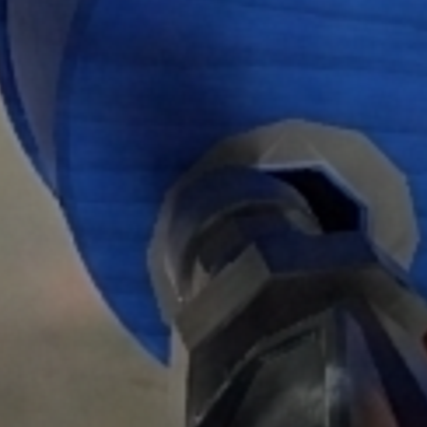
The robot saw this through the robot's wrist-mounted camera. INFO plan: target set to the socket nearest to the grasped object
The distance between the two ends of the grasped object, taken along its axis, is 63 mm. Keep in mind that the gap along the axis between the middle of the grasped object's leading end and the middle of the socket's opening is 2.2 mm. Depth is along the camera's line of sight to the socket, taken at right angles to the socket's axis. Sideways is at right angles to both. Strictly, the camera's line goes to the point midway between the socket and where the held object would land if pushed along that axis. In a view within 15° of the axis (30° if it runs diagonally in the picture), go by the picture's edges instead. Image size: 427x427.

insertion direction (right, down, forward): [-0.28, -0.36, 0.89]
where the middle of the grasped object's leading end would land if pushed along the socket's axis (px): (219, 205)
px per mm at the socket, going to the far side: 10.8
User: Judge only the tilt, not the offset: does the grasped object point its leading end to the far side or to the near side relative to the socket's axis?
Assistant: near side
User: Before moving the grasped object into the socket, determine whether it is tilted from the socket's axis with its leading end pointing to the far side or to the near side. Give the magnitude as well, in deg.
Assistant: near side, 6 deg
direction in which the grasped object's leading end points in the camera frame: [-0.33, -0.44, 0.84]
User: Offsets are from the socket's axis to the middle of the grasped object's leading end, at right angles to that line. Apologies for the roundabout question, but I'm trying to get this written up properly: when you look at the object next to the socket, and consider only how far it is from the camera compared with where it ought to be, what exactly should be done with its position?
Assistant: Move it farther from the camera
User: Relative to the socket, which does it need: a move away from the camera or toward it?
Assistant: away
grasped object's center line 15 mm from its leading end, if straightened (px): (270, 303)
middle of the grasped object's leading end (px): (225, 217)
